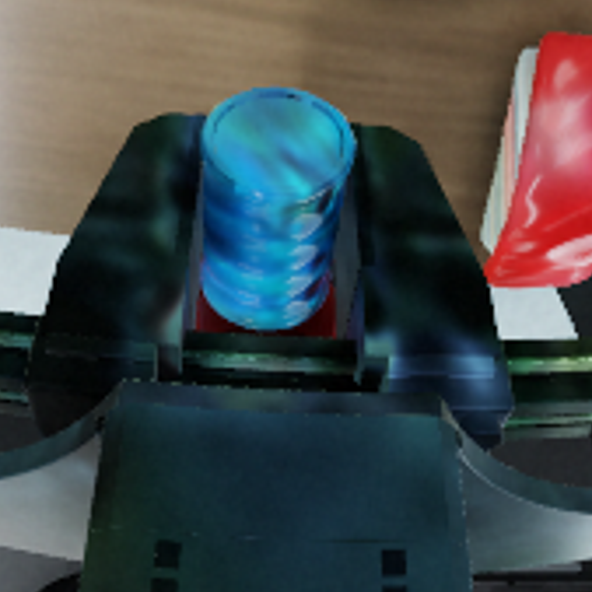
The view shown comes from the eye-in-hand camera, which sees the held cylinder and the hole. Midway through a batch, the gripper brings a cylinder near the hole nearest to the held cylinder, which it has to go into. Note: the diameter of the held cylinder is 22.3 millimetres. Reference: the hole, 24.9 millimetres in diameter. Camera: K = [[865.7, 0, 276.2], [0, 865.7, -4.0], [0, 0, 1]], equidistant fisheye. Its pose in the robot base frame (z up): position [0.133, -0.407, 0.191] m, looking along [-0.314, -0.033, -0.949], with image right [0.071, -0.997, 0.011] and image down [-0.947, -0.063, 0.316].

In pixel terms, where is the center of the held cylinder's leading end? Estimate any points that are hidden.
(265, 278)
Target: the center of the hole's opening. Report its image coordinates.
(272, 315)
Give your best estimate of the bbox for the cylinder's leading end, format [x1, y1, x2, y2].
[200, 228, 329, 332]
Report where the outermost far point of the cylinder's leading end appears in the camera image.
(271, 228)
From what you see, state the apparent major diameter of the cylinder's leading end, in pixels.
130
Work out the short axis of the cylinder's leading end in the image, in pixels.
104
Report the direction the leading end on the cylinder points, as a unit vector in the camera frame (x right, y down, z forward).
[-0.06, 0.81, 0.59]
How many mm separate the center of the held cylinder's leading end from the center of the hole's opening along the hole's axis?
1.4 mm
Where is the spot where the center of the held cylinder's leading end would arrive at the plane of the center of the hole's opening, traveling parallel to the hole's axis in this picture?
(264, 282)
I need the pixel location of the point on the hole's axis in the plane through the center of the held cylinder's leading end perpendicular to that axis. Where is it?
(272, 311)
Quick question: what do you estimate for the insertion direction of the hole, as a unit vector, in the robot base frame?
[-0.96, 0.00, -0.29]
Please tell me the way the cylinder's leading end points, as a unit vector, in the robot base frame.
[-0.95, -0.01, -0.30]
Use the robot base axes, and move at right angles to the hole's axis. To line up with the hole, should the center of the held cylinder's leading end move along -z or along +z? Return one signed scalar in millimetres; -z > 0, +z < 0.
-6.6
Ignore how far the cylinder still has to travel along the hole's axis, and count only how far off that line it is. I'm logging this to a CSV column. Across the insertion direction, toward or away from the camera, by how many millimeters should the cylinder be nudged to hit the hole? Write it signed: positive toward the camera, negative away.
6.8
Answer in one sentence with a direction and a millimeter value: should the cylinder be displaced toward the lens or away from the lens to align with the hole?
It should be displaced 6.8 mm toward the lens.
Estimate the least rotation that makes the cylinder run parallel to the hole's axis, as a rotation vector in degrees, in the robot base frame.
[0, 1, 0]
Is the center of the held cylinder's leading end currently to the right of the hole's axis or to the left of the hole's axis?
left
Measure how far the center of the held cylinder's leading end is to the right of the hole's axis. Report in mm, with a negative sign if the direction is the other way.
-1.9
